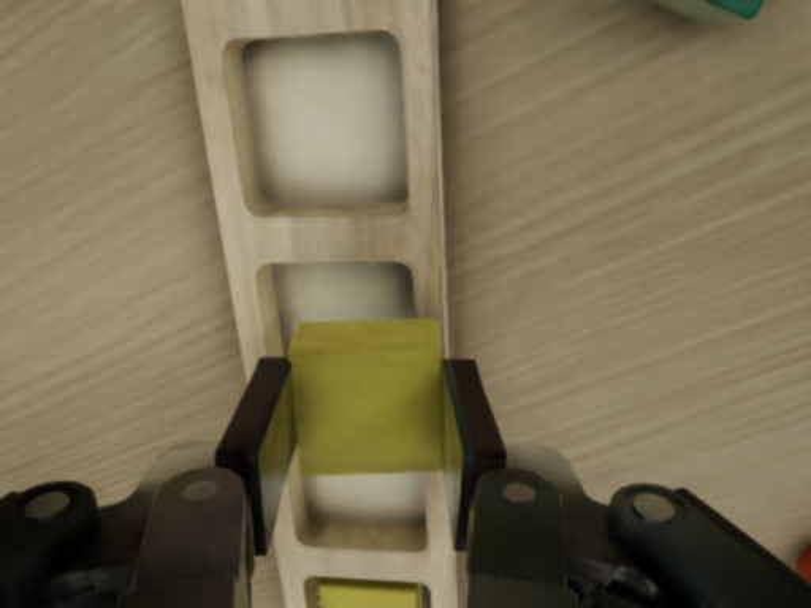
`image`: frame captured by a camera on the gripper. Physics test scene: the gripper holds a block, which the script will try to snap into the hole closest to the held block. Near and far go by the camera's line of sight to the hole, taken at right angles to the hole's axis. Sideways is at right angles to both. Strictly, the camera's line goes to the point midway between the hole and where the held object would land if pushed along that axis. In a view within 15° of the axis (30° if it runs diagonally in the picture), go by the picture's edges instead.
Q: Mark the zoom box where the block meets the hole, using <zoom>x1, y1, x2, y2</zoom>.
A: <zoom>160, 140, 570, 550</zoom>
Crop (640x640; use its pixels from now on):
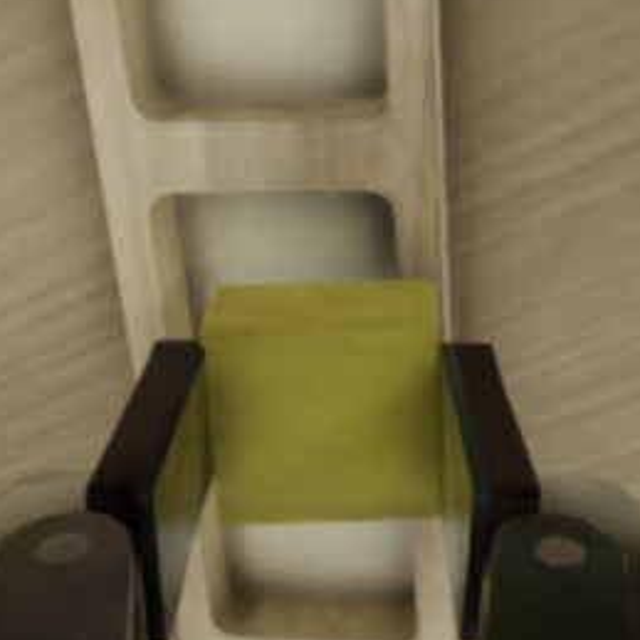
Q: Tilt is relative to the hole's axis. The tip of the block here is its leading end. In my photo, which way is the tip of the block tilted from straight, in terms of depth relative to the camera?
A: Away from the camera
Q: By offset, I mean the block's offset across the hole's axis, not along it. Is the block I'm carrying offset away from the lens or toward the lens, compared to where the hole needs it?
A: It's offset away from the lens.
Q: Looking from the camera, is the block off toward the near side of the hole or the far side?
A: Far side
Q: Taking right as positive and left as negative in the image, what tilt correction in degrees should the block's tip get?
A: 7°
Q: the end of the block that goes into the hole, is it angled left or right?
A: left
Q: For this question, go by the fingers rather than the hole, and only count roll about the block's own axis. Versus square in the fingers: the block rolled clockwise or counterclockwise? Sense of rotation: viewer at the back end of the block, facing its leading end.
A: Counterclockwise
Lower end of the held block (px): [329, 373]
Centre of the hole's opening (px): [279, 307]
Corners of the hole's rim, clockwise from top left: [145, 194], [394, 191], [405, 413], [178, 408]
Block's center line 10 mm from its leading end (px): [326, 406]
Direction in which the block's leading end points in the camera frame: [-0.02, -0.36, 0.93]
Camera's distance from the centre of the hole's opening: 15.6 cm
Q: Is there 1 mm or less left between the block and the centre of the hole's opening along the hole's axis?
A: No
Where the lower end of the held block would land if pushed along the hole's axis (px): [341, 338]
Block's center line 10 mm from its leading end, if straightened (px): [316, 407]
